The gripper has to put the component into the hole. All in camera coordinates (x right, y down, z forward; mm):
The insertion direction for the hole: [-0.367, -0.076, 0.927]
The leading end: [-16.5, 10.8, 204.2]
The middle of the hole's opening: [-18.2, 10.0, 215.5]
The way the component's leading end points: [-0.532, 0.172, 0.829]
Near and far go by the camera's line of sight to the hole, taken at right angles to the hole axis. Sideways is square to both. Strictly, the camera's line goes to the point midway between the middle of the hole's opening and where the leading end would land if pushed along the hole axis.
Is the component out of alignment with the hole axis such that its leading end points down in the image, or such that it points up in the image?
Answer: down
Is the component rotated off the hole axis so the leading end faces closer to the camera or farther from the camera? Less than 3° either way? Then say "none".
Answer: closer
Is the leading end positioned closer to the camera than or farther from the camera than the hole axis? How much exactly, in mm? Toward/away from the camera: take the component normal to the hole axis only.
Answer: 2.4 mm closer
